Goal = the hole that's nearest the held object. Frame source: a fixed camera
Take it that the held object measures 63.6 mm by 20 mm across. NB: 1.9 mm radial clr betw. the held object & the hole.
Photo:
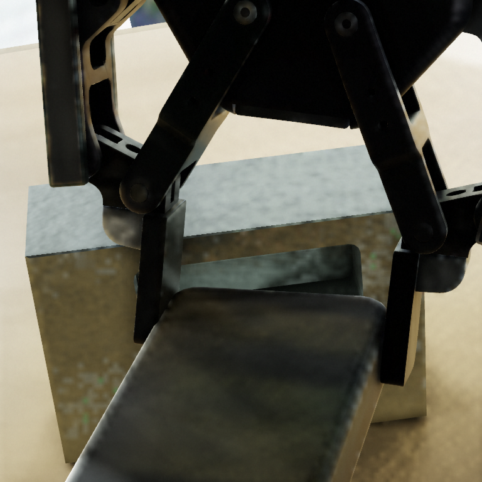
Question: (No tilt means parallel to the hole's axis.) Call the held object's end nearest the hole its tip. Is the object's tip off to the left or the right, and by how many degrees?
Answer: The right, 19°
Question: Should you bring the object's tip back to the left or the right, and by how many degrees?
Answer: The left, 19°
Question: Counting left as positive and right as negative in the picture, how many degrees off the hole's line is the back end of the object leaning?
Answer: 19°
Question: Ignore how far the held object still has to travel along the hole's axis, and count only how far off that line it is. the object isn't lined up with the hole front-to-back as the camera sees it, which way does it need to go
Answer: forward, toward the camera
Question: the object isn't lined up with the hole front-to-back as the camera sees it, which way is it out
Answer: back, away from the camera
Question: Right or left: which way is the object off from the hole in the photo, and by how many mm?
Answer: Right, 8.5 mm
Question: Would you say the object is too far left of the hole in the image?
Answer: No
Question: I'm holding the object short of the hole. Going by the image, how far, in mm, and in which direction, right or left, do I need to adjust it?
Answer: 8.5 mm, left
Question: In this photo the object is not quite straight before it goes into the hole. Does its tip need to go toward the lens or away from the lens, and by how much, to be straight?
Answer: Toward the lens, 8°
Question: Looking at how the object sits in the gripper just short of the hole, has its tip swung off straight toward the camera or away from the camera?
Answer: Its tip has swung 8° away from the camera.
